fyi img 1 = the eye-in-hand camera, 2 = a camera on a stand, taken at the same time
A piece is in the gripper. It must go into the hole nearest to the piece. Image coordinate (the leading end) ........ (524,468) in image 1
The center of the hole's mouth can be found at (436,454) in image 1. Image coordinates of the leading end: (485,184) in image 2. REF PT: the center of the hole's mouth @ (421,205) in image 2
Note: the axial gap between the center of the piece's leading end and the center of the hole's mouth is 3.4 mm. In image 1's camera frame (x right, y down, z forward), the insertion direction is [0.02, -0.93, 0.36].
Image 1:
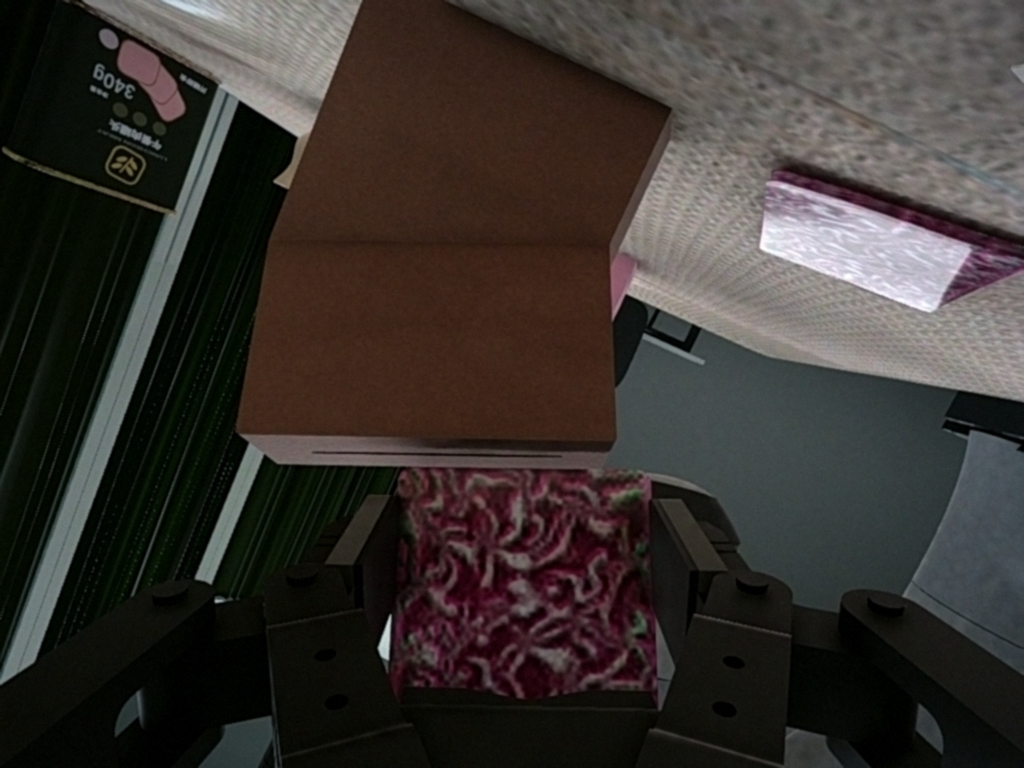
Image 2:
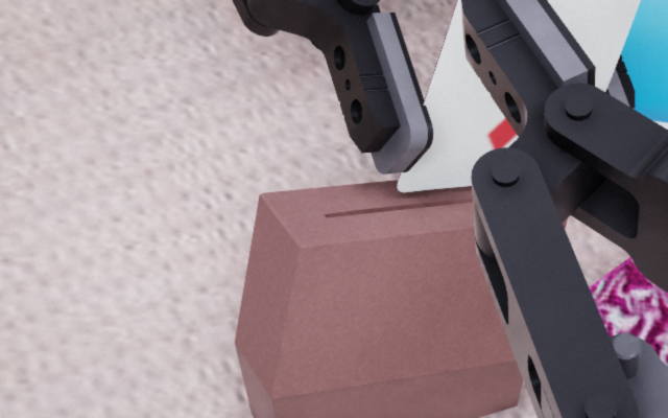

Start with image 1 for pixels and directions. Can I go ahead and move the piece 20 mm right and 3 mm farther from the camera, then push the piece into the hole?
Not yet. That move goes the wrong way. Swing the piece's tail end 7° closer to the camera, pivoting on its leading end. Move the piece 20 mm left and 3 mm farther from the camera. Then guide it straight in.
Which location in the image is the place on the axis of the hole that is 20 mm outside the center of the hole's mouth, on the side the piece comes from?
(430,542)
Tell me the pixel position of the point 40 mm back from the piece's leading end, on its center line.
(522,656)
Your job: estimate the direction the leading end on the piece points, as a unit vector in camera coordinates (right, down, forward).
[0.02, -0.97, 0.24]
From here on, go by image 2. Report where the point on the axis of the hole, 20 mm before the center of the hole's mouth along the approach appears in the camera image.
(436,140)
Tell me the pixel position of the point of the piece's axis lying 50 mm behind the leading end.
(540,30)
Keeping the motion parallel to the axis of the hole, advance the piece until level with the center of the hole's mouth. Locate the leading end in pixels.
(482,194)
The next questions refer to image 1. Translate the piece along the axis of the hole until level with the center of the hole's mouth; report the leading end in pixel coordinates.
(524,453)
